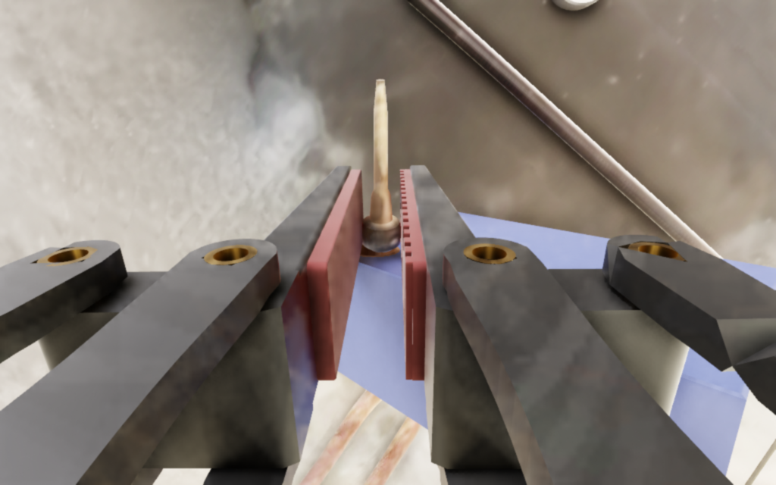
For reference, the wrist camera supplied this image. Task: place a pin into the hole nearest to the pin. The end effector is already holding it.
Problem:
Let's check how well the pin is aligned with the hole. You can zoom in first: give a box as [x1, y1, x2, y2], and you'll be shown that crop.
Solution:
[210, 40, 450, 280]
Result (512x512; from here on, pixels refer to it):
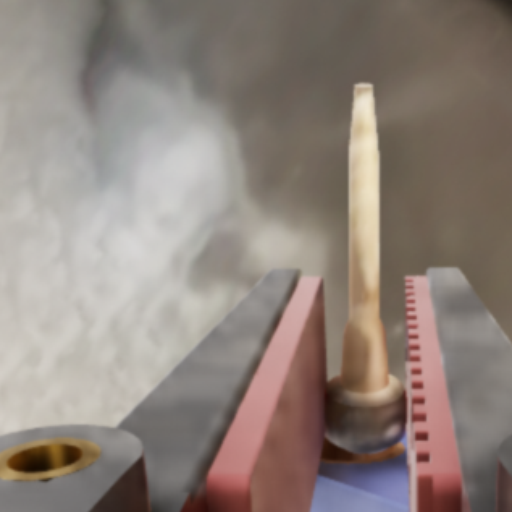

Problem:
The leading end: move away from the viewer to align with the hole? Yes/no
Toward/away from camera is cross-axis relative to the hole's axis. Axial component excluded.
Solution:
yes

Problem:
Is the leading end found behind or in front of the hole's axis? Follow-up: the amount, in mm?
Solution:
in front, 4.5 mm

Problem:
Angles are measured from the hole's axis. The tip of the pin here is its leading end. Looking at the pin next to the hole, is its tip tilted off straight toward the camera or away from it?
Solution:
Its tip is tilted off away from the camera.

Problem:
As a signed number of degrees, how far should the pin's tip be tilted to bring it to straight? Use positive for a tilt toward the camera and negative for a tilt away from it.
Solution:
+17°

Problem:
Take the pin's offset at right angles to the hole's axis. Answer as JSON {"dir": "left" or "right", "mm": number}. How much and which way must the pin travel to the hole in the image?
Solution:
{"dir": "left", "mm": 2.3}

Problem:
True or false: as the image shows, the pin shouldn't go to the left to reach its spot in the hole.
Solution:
False

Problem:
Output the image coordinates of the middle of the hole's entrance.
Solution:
[349, 448]

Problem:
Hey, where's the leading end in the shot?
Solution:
[365, 441]

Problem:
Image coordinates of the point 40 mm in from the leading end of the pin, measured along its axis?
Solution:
[364, 168]

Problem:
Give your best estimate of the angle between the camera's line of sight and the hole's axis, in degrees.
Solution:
73 degrees

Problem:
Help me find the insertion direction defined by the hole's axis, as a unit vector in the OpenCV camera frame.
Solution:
[0.00, 0.96, 0.28]

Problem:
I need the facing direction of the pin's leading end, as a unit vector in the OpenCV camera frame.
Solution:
[-0.01, 0.84, 0.55]

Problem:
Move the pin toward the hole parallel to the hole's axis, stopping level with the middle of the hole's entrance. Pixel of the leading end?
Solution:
[365, 456]

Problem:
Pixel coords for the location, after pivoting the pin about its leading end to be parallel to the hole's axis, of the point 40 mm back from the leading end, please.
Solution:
[363, 155]
